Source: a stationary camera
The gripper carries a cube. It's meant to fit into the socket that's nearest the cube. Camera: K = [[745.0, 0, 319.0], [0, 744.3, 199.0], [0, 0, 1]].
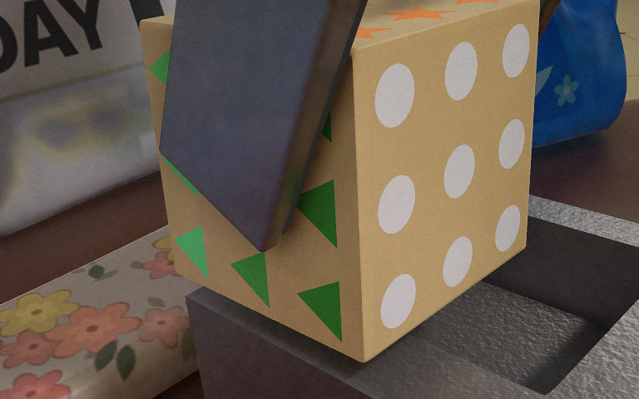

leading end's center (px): (350, 262)
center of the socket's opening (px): (491, 273)
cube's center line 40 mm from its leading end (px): (342, 82)
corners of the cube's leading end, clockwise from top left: (174, 273), (340, 194), (526, 250), (366, 367)
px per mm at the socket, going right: 4.6
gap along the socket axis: 7.1 mm
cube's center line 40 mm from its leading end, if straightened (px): (337, 85)
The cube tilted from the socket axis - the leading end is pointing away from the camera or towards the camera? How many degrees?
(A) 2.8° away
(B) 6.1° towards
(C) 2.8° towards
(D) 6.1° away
C
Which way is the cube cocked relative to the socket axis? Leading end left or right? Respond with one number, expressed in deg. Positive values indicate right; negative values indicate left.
-1.2
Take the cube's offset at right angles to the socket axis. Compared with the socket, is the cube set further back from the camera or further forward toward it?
Further forward
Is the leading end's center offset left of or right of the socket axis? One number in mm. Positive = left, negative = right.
30.8
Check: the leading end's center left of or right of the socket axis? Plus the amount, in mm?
left, 30.8 mm
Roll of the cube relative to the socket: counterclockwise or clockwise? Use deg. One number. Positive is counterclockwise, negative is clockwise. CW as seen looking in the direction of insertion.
0.7
